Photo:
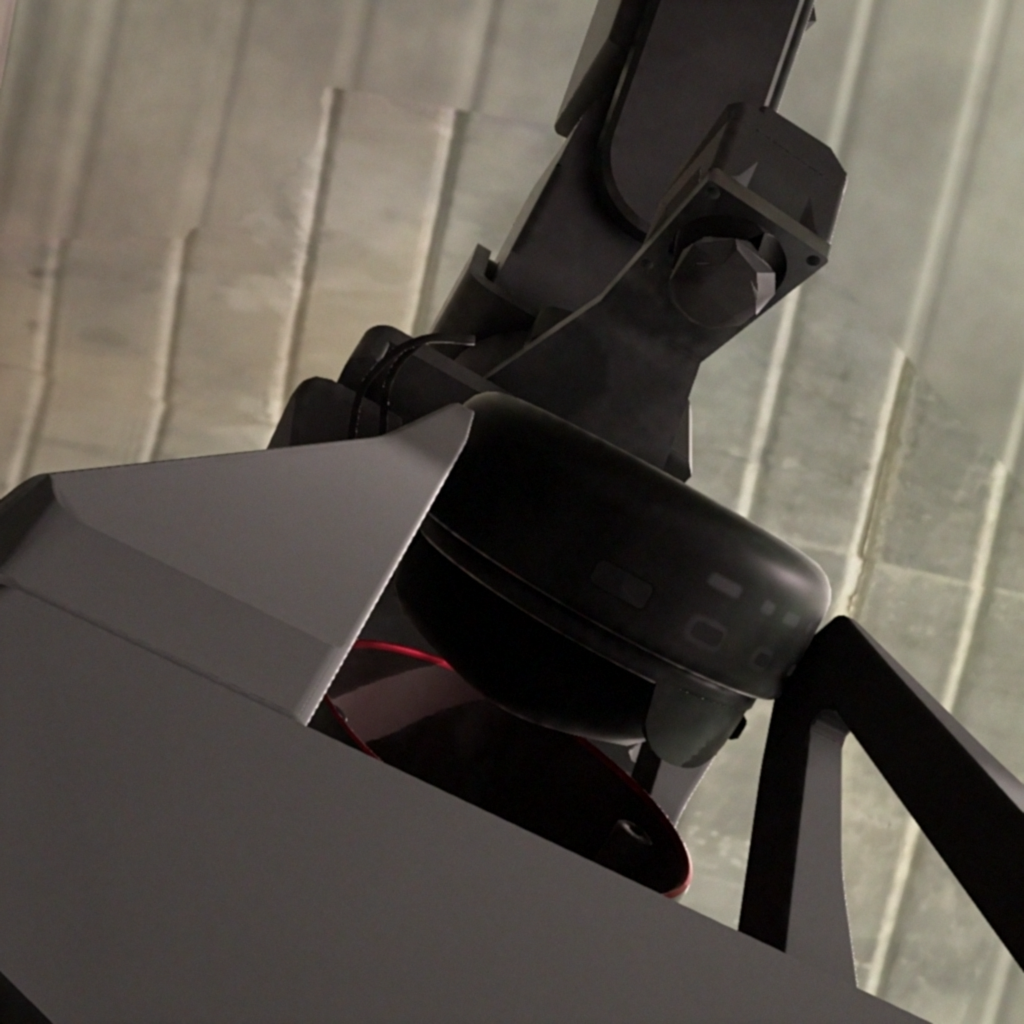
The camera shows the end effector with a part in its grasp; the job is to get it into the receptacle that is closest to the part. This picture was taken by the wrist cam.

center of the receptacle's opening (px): (506, 750)
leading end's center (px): (507, 685)
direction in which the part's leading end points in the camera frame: [-0.48, 0.87, 0.08]
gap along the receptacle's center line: 6 mm
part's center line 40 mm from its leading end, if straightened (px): (626, 475)
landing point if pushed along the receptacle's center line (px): (489, 718)
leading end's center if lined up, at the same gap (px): (526, 715)
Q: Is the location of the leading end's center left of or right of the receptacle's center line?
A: left
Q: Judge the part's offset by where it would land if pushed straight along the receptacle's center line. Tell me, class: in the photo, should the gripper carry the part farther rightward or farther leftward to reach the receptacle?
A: It should carry it farther rightward.
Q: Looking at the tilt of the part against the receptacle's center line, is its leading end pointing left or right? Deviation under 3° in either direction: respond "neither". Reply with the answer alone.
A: neither
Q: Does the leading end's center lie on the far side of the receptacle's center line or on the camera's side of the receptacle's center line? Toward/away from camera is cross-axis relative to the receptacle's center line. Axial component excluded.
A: far side
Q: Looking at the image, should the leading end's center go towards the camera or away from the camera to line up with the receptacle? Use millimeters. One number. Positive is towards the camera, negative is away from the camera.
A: 10
